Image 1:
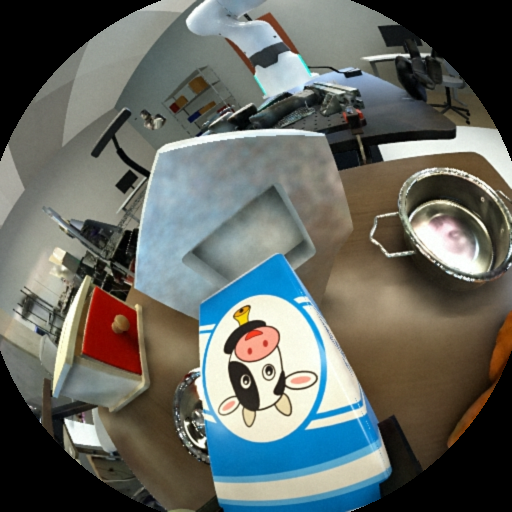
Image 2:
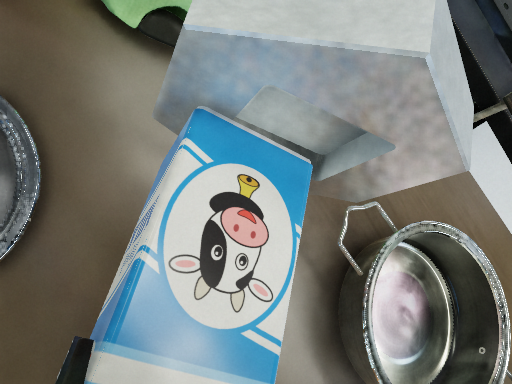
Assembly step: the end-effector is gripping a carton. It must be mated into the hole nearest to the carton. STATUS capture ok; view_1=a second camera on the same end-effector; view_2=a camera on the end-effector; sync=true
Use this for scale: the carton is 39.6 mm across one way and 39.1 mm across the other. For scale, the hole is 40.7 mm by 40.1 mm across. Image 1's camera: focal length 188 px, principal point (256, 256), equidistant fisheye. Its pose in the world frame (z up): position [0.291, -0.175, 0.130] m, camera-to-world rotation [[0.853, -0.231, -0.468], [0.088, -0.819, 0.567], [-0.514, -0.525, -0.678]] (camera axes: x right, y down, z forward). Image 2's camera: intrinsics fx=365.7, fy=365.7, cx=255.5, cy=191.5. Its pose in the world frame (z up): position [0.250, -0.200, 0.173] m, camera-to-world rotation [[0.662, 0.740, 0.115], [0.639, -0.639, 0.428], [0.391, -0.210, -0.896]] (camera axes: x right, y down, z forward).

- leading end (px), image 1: (261, 302)
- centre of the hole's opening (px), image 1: (258, 255)
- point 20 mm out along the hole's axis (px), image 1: (281, 297)
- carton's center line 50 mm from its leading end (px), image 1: (298, 417)
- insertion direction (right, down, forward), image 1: [-0.33, -0.61, 0.72]
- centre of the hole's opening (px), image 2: (297, 142)
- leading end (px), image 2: (234, 158)
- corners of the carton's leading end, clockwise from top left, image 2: (199, 99), (315, 159), (257, 200), (164, 158)
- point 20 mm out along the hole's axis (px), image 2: (283, 204)
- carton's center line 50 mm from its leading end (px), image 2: (188, 310)
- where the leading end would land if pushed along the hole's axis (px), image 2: (237, 147)
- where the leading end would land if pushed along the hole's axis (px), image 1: (257, 295)
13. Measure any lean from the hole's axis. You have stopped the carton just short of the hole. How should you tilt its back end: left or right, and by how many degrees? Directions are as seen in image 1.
Right, 5°
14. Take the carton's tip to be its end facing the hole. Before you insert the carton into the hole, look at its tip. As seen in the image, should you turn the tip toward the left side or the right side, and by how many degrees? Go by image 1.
The left side, 5 degrees
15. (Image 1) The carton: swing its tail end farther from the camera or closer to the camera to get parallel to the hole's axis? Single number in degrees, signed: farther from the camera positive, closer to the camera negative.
9
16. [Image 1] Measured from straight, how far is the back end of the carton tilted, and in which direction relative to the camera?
9°, toward the camera
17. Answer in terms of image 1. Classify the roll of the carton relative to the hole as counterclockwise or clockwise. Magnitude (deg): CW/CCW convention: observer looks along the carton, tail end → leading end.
clockwise, 1°
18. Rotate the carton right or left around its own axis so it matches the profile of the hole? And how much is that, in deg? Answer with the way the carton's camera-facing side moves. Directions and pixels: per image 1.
left, 1°
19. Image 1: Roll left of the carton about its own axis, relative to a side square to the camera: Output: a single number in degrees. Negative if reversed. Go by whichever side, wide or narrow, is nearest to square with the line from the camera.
21
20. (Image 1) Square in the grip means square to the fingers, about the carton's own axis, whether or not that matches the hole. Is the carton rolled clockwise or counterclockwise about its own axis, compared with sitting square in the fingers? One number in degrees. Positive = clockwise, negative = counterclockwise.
1
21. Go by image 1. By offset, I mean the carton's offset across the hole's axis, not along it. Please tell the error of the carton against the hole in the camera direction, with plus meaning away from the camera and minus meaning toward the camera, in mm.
+22.0 mm
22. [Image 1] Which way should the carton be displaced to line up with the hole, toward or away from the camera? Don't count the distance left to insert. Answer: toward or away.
toward
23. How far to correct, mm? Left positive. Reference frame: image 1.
-7.2 mm
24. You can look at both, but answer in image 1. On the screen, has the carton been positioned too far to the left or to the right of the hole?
It has been positioned too far to the left.
